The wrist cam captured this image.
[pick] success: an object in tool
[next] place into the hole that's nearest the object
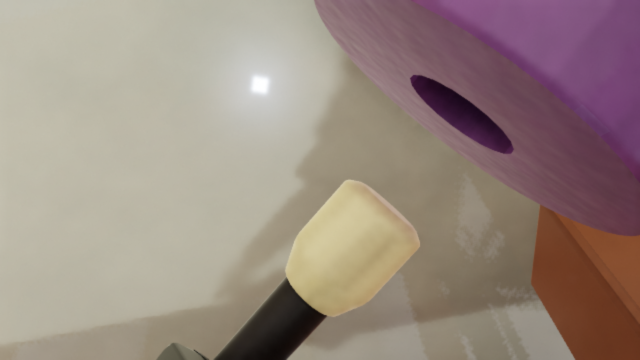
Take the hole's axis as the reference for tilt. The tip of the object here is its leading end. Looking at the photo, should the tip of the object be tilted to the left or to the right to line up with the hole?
To the left.
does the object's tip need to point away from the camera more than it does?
yes
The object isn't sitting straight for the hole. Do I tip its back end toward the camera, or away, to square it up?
Toward
